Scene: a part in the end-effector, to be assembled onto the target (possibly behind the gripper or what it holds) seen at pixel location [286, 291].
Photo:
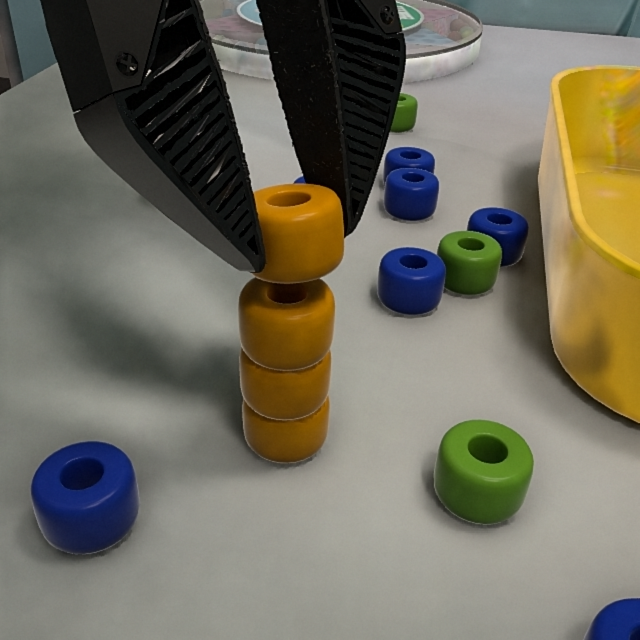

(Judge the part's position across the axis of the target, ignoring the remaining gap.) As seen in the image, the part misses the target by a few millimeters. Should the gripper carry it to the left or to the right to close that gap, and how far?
To the left, 2.0 mm
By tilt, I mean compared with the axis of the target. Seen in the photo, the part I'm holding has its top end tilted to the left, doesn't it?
Yes
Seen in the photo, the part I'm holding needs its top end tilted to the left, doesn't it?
No
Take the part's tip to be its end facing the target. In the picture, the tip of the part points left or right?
right
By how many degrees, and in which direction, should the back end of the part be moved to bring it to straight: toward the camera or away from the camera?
5.6°, toward the camera
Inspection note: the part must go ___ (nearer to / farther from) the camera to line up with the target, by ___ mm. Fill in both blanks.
Farther from, 1.1 mm
